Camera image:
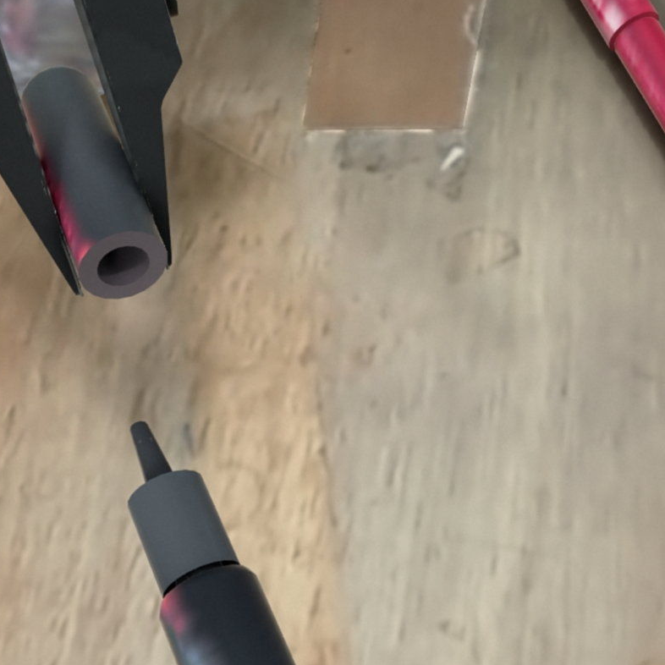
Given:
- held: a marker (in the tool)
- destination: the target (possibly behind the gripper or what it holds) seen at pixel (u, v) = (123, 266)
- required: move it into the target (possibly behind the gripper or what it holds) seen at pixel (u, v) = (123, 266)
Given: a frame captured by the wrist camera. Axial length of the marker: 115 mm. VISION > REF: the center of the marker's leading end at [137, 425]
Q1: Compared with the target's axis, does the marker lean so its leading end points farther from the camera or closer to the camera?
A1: Closer

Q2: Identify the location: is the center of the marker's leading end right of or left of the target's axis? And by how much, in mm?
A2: Left, 6.6 mm

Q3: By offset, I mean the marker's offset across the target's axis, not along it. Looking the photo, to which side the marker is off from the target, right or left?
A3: Left

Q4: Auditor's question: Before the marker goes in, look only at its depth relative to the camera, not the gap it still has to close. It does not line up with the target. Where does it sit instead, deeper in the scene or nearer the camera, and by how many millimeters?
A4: Deeper in the scene, 2.6 mm

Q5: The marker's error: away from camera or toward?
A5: Away from the camera.

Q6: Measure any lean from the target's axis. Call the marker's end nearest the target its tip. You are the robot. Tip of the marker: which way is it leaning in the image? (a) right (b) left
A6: b

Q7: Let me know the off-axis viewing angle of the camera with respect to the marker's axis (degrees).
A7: 59°

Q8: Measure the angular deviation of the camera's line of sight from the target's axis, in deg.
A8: 46°

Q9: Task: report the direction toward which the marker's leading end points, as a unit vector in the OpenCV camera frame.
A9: [-0.39, -0.79, 0.47]

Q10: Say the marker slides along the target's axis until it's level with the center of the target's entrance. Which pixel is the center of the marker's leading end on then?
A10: [89, 289]

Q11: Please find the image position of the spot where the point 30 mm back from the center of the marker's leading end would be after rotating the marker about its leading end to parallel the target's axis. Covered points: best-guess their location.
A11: [198, 597]

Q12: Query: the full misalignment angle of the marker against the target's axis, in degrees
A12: 5°
